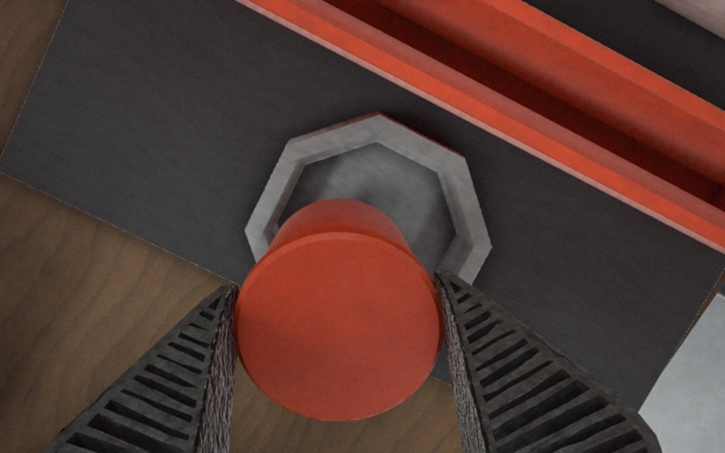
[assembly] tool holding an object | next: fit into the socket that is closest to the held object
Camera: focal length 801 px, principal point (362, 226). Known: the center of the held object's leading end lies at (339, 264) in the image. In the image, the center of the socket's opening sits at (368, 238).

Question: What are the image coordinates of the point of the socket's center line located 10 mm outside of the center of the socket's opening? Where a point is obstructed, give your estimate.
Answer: (370, 248)

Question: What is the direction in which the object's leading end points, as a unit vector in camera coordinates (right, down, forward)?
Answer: [-0.02, -0.34, 0.94]

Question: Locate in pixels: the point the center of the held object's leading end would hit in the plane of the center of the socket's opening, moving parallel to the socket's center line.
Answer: (339, 259)

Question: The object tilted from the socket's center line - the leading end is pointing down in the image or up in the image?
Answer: Up

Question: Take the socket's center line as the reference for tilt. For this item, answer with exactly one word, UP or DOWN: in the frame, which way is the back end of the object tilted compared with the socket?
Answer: DOWN

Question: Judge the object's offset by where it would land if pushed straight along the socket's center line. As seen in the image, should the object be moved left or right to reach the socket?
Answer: Right

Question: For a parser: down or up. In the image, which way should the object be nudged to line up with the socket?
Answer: up

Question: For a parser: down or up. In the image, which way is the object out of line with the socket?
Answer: down
